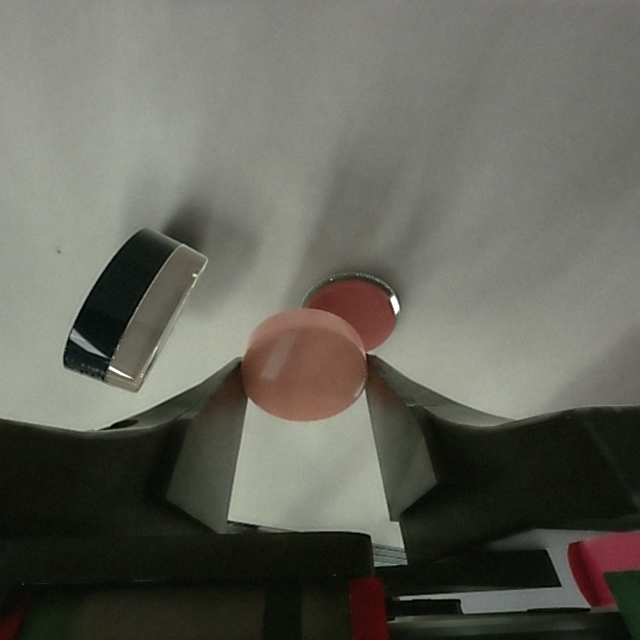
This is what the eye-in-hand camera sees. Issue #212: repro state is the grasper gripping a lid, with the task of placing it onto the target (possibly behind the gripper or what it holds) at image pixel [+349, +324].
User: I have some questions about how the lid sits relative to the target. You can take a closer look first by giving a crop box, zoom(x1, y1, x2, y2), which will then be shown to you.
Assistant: zoom(140, 140, 470, 470)
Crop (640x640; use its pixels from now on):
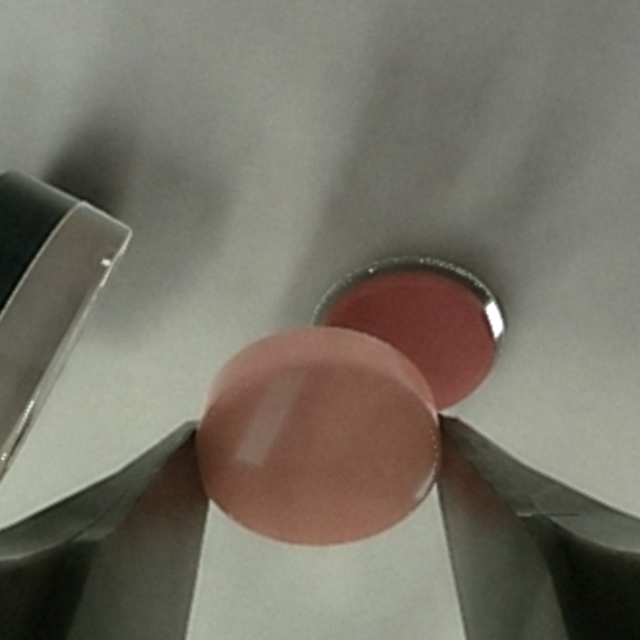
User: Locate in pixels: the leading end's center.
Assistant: (319, 426)
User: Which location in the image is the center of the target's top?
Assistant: (406, 358)
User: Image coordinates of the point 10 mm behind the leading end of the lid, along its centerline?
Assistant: (319, 454)
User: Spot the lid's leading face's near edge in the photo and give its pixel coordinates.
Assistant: (311, 326)
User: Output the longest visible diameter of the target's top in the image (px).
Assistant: 177
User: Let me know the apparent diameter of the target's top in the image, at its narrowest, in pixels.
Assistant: 132
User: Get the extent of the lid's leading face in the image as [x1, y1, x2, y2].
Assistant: [203, 326, 435, 508]
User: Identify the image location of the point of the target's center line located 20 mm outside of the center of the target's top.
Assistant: (412, 410)
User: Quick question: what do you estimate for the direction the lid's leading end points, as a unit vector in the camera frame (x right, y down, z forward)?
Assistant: [-0.03, -0.53, 0.85]
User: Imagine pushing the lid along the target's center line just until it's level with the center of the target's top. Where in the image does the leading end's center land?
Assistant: (323, 355)
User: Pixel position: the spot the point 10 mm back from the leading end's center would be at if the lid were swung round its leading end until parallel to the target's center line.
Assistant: (317, 458)
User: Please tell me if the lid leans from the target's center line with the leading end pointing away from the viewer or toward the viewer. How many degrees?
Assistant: 8° away
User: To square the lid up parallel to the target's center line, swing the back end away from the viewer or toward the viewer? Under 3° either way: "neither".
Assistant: Away
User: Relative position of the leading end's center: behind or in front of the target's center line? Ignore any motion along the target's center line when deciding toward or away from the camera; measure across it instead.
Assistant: In front
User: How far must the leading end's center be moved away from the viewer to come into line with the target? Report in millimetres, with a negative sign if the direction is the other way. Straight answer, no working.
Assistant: 1.5
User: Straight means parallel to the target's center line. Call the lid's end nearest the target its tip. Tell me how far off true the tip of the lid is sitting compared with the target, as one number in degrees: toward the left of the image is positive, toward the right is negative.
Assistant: 3°
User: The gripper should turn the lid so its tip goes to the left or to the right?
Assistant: So the tip goes to the right.
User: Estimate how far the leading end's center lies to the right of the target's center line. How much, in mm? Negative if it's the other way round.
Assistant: -22.7
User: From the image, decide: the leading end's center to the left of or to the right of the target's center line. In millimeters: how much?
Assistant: 22.7 mm left
